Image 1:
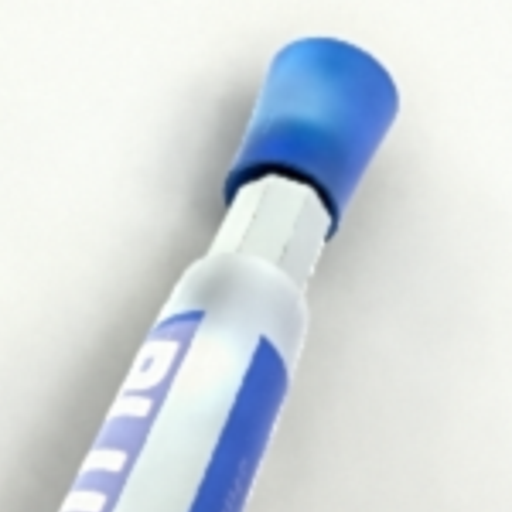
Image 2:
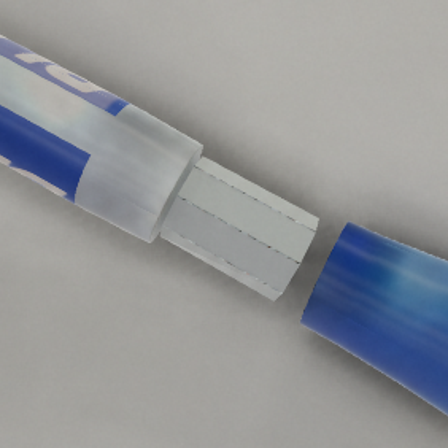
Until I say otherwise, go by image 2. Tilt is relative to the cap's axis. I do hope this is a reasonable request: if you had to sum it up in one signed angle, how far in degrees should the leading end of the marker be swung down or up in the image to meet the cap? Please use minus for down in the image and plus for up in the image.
+2°
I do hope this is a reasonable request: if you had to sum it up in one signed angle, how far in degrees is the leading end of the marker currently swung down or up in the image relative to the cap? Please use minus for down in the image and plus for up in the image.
-2°
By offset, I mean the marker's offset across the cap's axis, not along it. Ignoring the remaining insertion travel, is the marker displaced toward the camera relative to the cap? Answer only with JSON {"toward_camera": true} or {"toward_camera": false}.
{"toward_camera": true}
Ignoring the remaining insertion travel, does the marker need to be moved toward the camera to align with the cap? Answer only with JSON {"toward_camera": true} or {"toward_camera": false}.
{"toward_camera": false}
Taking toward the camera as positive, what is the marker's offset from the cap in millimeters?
2 mm
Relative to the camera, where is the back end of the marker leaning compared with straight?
Toward the camera
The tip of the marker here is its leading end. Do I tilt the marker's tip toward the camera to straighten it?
Yes.
